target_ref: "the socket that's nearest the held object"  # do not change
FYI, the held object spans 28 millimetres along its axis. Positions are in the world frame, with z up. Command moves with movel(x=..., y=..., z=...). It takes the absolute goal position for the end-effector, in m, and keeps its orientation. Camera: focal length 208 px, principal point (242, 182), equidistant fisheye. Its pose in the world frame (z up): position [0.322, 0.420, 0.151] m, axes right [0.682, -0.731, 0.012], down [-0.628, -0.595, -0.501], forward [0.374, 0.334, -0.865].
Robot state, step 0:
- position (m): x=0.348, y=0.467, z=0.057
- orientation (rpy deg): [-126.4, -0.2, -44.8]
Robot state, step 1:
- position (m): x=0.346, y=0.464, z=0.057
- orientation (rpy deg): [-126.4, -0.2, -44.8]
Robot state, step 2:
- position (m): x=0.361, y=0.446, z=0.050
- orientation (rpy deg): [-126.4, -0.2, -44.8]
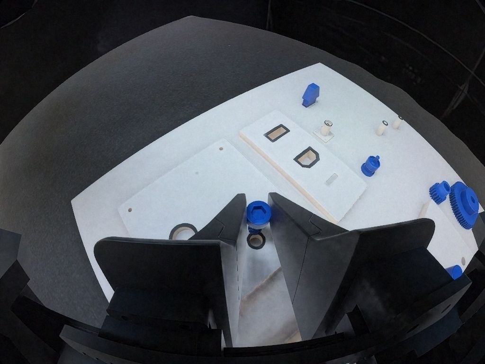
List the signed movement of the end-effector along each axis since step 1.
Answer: x=0.015, y=-0.018, z=-0.007
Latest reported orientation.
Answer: [-126.4, -0.2, -44.8]
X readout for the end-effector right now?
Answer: 0.361 m
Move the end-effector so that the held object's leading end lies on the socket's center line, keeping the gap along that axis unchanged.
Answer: movel(x=0.359, y=0.442, z=0.050)
